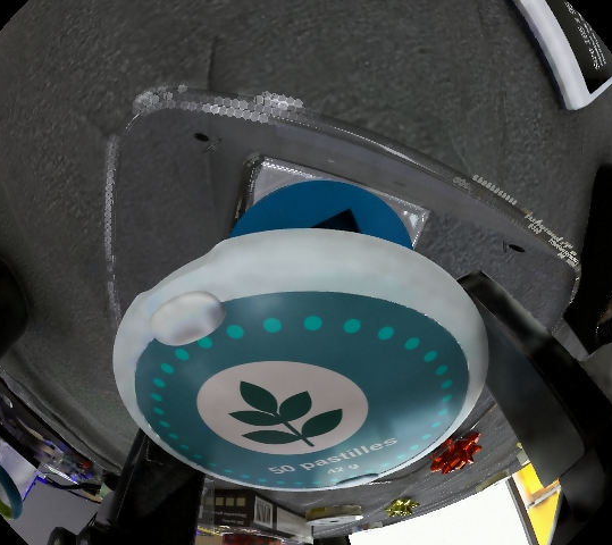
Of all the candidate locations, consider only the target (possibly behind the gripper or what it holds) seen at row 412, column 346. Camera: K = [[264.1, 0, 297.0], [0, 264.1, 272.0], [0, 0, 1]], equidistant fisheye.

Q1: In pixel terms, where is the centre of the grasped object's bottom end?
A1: (302, 417)

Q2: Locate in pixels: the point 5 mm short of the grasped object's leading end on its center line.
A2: (303, 437)

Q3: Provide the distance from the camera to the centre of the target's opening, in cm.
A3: 6.0 cm

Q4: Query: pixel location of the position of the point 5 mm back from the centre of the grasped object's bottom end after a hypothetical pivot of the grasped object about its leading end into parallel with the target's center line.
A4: (303, 437)

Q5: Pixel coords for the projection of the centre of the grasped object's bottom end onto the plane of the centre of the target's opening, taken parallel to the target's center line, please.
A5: (302, 410)

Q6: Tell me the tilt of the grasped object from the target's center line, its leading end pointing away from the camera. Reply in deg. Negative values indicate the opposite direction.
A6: 0

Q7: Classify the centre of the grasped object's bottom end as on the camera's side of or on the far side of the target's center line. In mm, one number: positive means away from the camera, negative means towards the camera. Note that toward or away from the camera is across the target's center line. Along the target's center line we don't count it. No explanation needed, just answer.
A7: -2

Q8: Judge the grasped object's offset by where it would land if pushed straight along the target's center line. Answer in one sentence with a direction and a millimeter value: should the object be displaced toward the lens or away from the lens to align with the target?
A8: It should be displaced 2 mm away from the lens.
